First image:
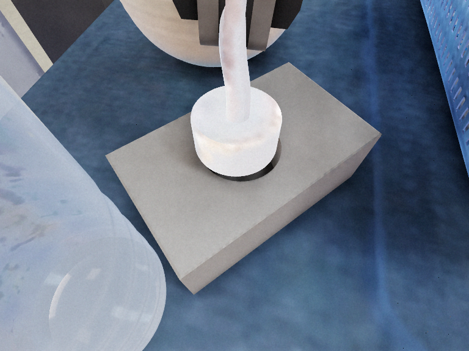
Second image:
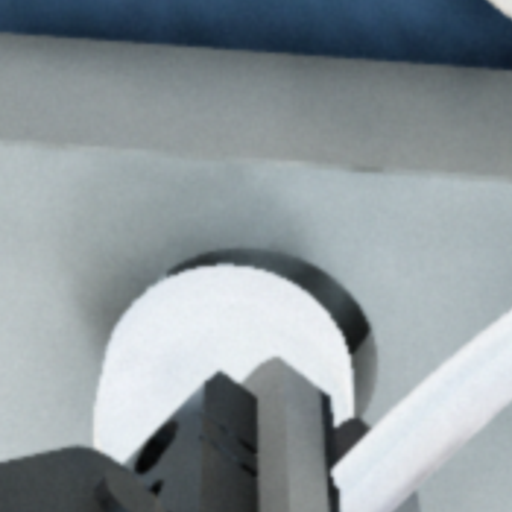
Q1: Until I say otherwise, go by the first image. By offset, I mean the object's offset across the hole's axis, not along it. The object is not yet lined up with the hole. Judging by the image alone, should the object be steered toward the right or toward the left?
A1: Toward the right
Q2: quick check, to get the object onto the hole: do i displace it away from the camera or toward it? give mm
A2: away from the camera, 1.7 mm
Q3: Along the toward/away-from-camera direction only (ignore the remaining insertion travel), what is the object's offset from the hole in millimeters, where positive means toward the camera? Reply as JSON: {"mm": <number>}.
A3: {"mm": 1.7}
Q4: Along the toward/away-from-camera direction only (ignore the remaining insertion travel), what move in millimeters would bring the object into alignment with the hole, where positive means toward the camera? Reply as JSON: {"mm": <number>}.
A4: {"mm": -1.7}
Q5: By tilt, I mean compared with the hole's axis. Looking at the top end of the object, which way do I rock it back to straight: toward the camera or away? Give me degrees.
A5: Toward the camera, 4.0°
